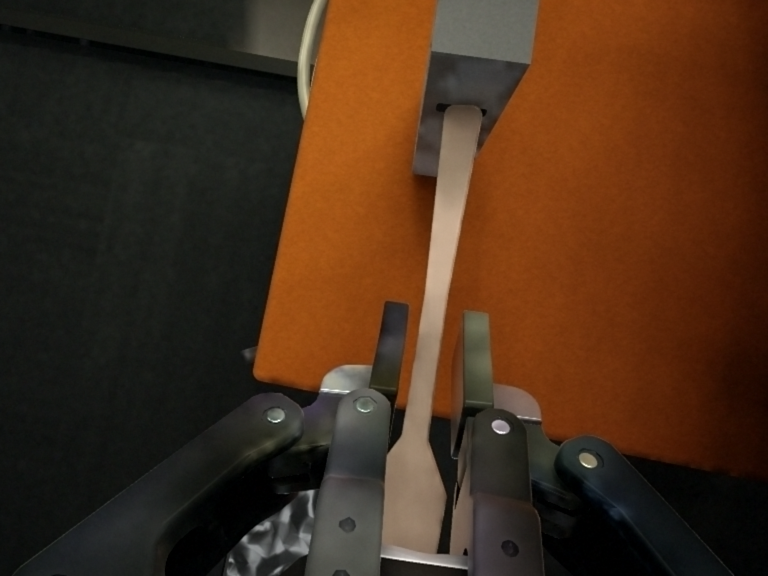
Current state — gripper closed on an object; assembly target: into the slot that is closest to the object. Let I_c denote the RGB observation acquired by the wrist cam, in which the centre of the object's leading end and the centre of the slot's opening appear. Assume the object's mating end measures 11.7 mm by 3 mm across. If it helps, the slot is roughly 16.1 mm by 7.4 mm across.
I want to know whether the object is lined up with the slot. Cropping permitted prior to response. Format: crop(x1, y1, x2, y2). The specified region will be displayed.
crop(340, 80, 510, 250)
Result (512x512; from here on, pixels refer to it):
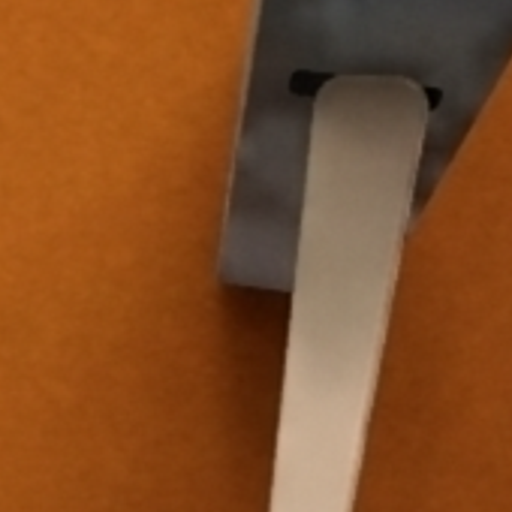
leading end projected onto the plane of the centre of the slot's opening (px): [375, 76]
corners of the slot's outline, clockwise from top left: [292, 68], [446, 89], [434, 113], [286, 93]
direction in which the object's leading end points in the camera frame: [0.15, -0.99, 0.05]
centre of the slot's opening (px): [364, 91]
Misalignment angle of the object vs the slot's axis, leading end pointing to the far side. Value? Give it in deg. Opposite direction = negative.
1
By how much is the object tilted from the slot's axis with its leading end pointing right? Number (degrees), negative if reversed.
1
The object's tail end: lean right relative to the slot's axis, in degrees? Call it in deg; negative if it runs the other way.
-1
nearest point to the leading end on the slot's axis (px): [364, 93]
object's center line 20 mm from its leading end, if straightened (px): [348, 268]
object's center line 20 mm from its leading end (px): [346, 266]
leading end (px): [375, 78]
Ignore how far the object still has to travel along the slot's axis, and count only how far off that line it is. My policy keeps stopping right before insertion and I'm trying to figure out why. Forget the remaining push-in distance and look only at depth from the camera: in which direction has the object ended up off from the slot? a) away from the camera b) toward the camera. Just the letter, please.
b
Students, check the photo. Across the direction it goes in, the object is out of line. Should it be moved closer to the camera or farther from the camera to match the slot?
Farther
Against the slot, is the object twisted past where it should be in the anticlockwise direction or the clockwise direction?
anticlockwise
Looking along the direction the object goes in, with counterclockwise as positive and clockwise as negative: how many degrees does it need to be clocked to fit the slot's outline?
-17°
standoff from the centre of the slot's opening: 0.3 mm
